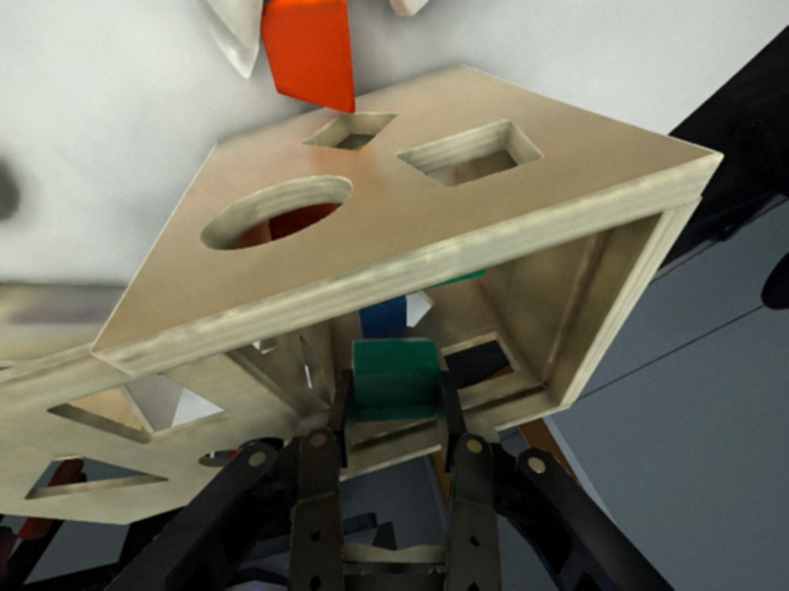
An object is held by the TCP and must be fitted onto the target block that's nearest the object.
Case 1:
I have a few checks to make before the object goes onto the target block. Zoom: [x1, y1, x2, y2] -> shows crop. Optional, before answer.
[290, 240, 490, 440]
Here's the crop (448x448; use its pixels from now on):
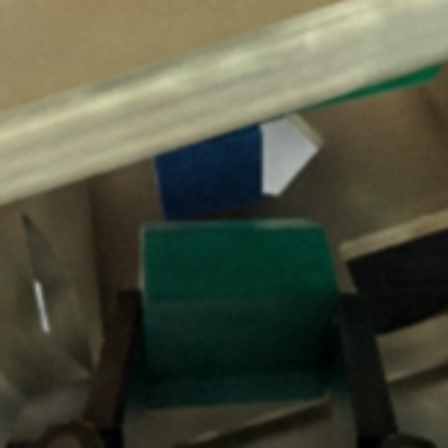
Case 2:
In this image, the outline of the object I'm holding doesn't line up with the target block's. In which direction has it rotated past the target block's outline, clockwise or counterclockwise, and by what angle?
Clockwise, 8.3°.
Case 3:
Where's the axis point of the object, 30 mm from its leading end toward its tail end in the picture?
(235, 355)
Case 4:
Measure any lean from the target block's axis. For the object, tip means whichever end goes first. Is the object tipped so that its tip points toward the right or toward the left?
Its tip points toward the right.
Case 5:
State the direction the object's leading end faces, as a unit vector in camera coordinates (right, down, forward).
[-0.11, -0.73, 0.68]
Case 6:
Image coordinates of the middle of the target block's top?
(211, 181)
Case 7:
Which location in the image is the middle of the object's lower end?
(222, 238)
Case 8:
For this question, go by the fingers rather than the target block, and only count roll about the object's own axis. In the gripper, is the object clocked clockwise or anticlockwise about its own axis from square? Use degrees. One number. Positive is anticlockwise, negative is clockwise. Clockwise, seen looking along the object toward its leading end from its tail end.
-6.7
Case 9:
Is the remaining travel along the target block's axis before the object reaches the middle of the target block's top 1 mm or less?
No
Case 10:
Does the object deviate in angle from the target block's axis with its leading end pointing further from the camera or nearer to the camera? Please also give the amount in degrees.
Nearer, 1.1°
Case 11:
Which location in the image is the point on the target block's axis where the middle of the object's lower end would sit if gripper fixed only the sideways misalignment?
(228, 243)
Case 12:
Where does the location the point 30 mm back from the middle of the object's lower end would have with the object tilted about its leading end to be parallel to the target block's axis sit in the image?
(251, 351)
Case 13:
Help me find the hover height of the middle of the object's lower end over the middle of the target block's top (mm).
21 mm
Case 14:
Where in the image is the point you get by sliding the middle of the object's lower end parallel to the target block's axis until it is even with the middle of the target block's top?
(205, 175)
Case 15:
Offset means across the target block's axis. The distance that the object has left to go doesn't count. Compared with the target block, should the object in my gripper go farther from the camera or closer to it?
It should go farther from the camera.
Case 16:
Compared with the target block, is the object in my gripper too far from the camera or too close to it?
It's too close to the camera.
